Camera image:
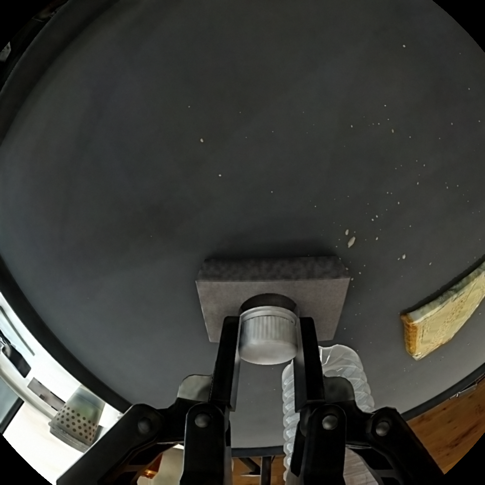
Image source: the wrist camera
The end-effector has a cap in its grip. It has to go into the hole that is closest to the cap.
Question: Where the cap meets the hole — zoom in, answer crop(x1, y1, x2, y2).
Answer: crop(220, 250, 340, 370)
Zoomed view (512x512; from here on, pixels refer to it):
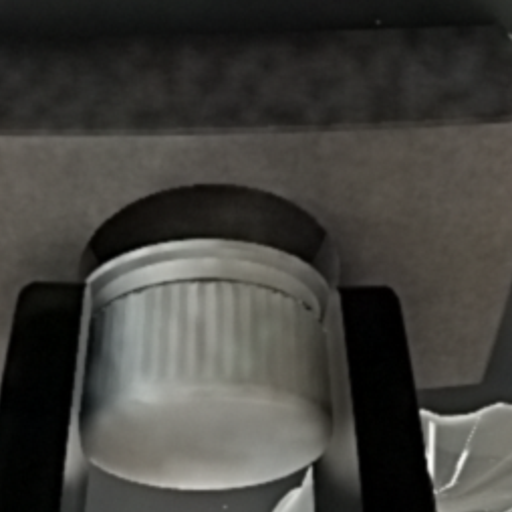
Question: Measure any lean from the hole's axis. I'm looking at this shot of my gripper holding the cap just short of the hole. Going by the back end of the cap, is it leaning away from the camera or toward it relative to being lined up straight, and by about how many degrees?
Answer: Away from the camera, 12.3°
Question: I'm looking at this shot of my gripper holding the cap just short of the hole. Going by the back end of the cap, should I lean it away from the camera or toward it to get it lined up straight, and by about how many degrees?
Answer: Toward the camera, 12.3°
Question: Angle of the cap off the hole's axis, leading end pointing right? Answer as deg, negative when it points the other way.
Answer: 1.1
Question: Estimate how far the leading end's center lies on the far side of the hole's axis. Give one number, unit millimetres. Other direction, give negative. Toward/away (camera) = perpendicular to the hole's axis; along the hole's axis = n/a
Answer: 1
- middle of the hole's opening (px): (208, 285)
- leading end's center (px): (204, 309)
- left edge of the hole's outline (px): (77, 288)
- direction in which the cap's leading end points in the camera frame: [0.08, -0.60, 0.80]
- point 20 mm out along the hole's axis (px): (211, 433)
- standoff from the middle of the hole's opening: 3 mm
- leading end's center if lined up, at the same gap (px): (209, 305)
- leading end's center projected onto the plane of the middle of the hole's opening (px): (203, 289)
